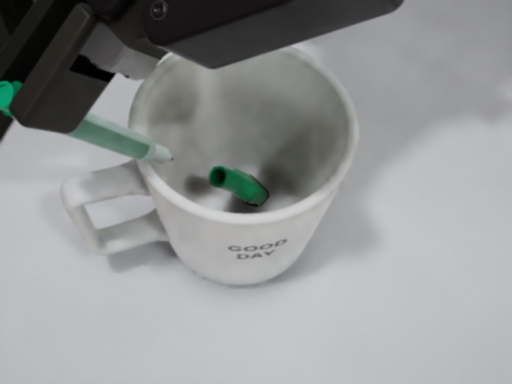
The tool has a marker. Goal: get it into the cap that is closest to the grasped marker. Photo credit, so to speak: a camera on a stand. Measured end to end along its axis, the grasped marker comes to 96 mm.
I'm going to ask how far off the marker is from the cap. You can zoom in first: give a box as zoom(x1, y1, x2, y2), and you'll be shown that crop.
zoom(120, 90, 250, 220)
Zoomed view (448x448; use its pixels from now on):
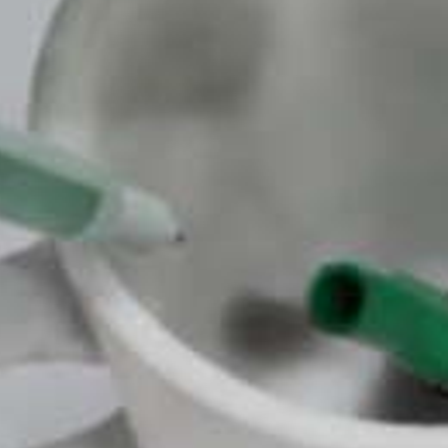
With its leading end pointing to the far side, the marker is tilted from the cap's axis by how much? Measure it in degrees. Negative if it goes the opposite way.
-1
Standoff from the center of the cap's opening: 34 mm
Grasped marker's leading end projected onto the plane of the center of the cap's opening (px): (300,285)
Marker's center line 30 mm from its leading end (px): (45,187)
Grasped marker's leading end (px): (180,238)
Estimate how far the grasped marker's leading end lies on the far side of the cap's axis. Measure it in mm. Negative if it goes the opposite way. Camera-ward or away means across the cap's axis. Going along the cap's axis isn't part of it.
6
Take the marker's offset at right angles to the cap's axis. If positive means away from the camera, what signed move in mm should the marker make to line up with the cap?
-6 mm
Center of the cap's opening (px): (338,298)
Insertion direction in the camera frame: [0.35, 0.14, 0.92]
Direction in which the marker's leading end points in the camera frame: [0.37, 0.13, 0.92]
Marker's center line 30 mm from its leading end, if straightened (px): (48,186)
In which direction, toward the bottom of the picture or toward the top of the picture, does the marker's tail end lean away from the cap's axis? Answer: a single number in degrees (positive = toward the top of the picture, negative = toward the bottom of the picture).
0
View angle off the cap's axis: 26°
